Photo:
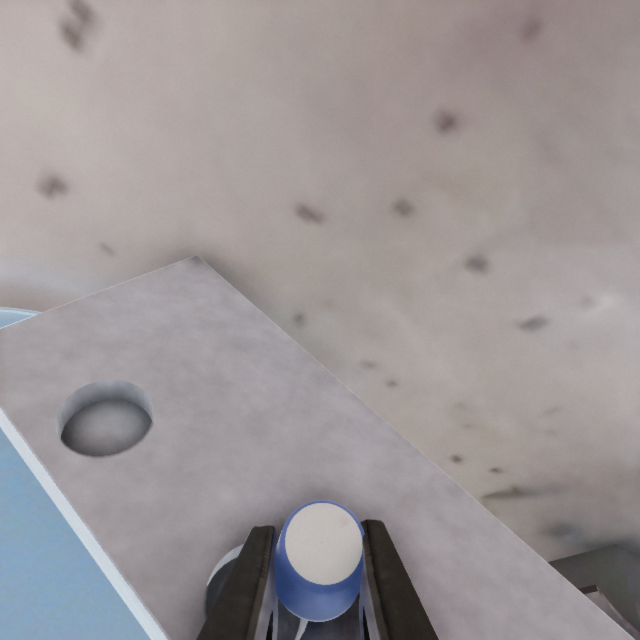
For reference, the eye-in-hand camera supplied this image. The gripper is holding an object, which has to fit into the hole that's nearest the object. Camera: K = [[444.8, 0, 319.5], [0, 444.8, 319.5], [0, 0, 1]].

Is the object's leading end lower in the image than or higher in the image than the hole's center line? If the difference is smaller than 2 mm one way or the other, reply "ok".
higher
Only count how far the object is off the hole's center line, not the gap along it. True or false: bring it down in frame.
True
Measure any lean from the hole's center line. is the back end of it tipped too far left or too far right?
left
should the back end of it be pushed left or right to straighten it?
right
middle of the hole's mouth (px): (259, 597)
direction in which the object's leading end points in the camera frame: [-0.09, 0.72, 0.69]
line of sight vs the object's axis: 18°
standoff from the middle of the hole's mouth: 9.2 mm
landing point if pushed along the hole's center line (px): (306, 580)
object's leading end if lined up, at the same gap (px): (266, 586)
